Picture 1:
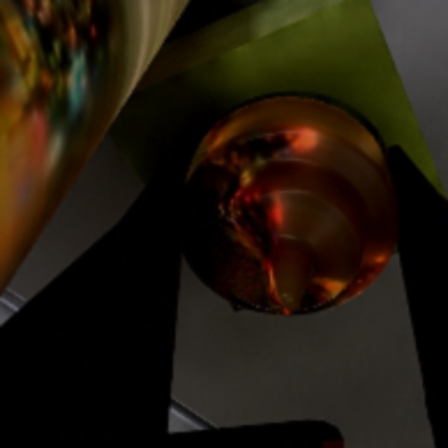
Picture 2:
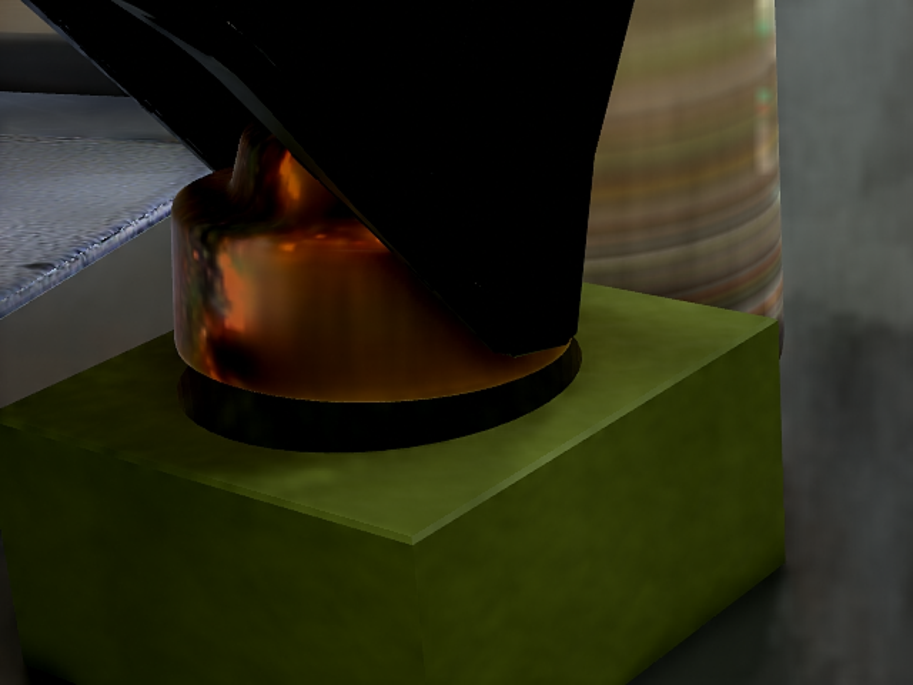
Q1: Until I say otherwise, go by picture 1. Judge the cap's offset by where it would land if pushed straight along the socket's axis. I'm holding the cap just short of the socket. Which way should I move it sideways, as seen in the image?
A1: Right.

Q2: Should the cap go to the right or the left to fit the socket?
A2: It should go to the right.

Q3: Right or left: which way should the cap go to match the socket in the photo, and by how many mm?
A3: Right, 1 mm

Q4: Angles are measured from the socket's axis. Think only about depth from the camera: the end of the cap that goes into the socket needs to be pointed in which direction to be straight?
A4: Toward the camera
